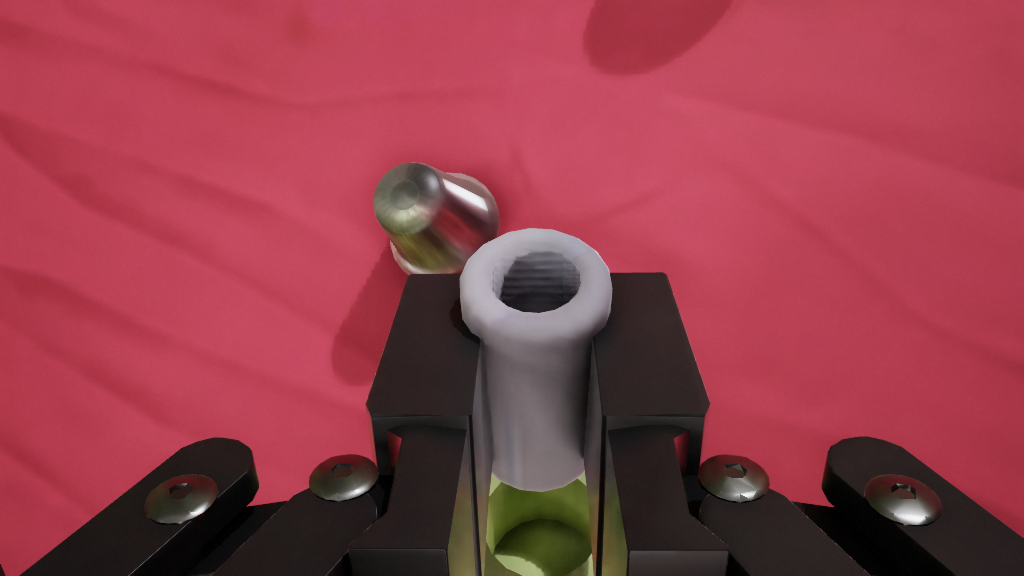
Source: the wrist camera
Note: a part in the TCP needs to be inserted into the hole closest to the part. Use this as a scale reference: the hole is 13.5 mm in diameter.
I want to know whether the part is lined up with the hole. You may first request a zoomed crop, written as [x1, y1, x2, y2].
[320, 176, 720, 576]
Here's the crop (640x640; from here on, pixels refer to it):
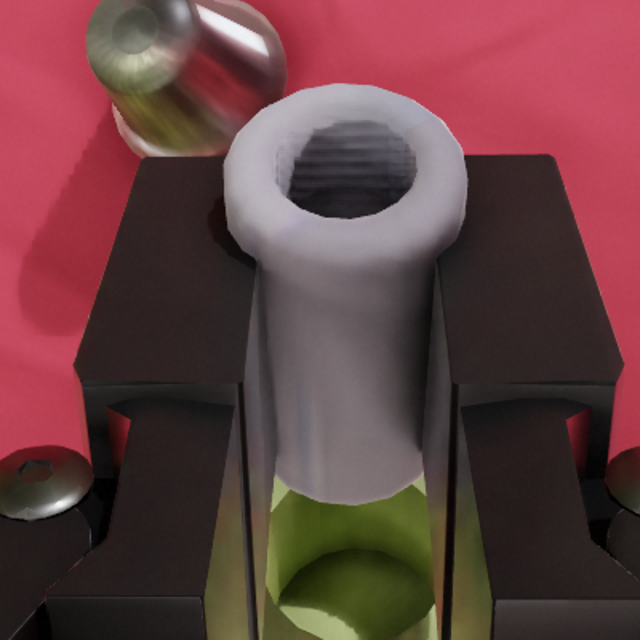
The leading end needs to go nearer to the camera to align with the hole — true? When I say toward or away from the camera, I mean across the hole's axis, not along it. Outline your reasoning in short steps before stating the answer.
Leading end at (347, 422), hole at (355, 551)
Gap along the axis ≈ 14.5 mm
Pushed straight in, it lands at (351, 528)
Its miss has a component of 23.5 px further from the camera
Scale that way ≈ 13.1 px/mm
Offset = 23.5 / 13.1 = 1.8 mm
Answer: yes
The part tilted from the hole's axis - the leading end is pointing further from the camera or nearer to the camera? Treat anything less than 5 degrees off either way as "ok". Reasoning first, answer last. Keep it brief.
Leading end at (347, 422)
20 mm back along its center line: (345, 222)
If it were straight, that would be at (340, 226)
The difference has a component of 3.5 px further from the camera
At about 14.87 px/mm, that's 3.5 / 14.87 = 0.2 mm
Its back end leans asin(0.2 / 20) = 1° that way, so its leading end points nearer to the camera
Answer: ok
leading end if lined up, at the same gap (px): (351, 447)
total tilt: 1 degree
